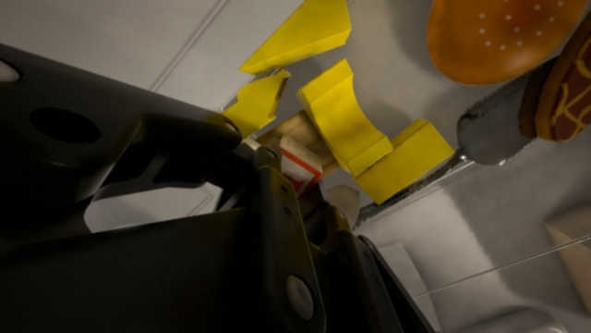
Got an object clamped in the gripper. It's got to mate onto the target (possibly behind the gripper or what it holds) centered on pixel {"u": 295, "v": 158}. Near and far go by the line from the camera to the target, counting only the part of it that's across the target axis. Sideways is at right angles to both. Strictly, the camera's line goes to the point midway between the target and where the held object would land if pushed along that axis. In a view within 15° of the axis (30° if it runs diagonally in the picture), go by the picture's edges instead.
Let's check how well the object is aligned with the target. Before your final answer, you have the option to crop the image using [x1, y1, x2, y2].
[190, 40, 370, 220]
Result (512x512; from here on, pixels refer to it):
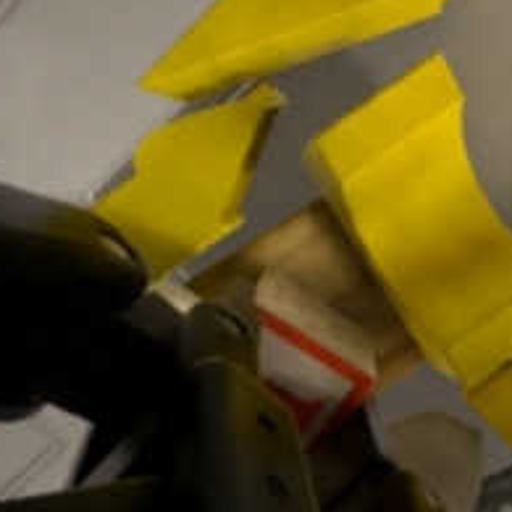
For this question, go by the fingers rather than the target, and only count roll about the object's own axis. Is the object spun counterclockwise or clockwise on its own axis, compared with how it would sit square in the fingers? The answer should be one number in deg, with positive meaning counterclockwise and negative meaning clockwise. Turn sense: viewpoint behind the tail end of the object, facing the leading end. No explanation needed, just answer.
10
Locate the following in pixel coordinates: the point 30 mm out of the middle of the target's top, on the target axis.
(284, 382)
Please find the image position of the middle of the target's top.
(300, 337)
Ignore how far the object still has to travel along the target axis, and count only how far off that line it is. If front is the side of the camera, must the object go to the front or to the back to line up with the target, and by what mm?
To the front, 3 mm.
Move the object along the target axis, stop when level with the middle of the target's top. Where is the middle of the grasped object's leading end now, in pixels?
(289, 342)
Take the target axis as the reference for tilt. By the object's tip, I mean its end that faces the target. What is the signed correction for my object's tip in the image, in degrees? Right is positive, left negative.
4°
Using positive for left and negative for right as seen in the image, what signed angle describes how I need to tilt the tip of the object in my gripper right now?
-4°
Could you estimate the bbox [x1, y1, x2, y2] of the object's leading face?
[207, 265, 369, 418]
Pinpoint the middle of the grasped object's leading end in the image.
(287, 346)
